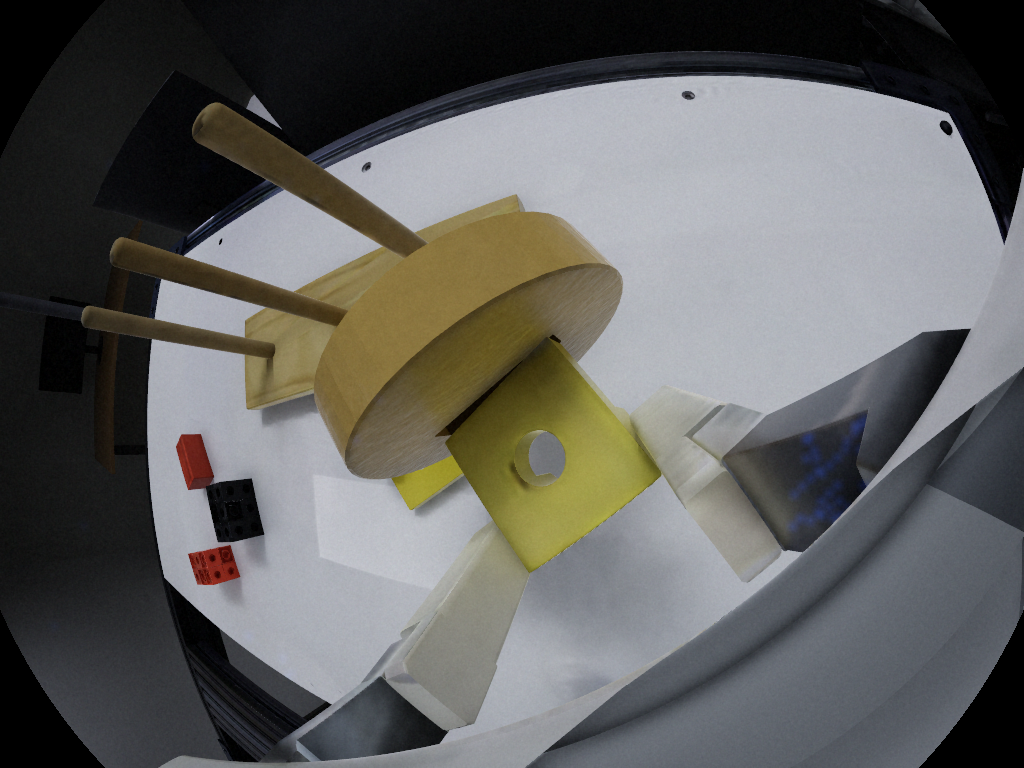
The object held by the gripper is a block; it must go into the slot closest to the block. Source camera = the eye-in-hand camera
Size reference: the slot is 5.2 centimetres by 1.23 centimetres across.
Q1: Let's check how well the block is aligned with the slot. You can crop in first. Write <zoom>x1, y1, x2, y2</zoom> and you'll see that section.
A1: <zoom>320, 280, 680, 640</zoom>
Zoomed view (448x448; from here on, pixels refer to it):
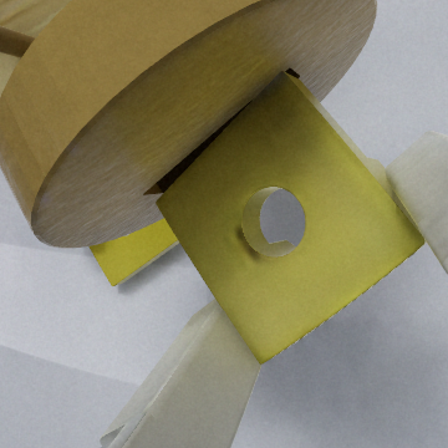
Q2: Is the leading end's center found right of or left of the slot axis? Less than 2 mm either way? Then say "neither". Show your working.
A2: Leading end at (223, 142), slot at (220, 136)
Gap along the axis ≈ 2.8 mm
Pushed straight in, it lands at (217, 134)
Its miss has a component of 1.1 px left
Scale that way ≈ 3.82 px/mm
Offset = 1.1 / 3.82 = 0.3 mm
Final answer: neither
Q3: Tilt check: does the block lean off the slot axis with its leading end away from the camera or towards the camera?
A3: Away
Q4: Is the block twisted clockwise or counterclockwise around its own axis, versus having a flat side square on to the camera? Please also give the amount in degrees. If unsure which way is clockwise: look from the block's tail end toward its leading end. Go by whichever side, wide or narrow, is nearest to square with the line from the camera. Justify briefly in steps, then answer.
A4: Across its leading end, its midline runs from (165, 202) to (290, 73)
Square to the camera, that would run from (146, 198) to (301, 86)
So it's rolled about 23° counterclockwise
Final answer: Counterclockwise, 23°
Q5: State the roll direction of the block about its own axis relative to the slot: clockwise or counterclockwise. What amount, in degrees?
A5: Counterclockwise, 7°
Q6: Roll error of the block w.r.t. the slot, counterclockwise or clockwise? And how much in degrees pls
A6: Counterclockwise, 7°
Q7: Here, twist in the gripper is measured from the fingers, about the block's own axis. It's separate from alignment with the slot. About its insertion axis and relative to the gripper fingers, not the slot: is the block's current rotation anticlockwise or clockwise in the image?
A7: anticlockwise
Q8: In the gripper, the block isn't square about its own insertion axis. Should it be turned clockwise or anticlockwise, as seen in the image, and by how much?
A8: clockwise, 8°
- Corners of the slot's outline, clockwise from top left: (141, 195), (289, 67), (300, 76), (163, 193)
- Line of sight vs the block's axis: 65°
